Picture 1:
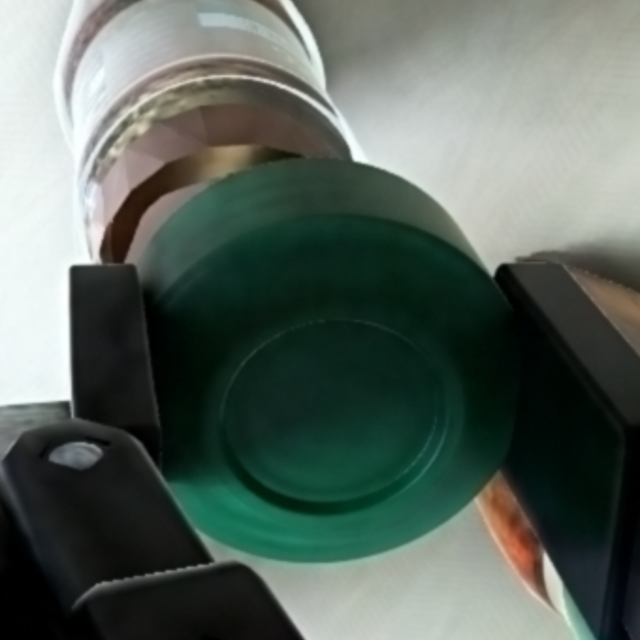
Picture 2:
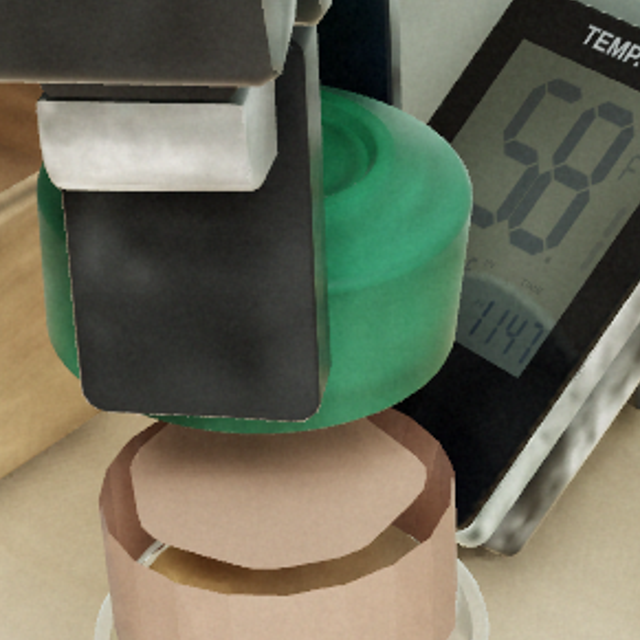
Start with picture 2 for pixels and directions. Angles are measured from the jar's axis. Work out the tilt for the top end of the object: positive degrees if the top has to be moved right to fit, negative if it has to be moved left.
-5°

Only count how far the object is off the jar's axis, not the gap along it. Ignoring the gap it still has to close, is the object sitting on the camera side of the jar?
No

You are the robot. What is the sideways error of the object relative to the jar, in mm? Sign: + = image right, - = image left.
-1.0 mm

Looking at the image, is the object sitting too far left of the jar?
Yes

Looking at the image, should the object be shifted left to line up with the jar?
No
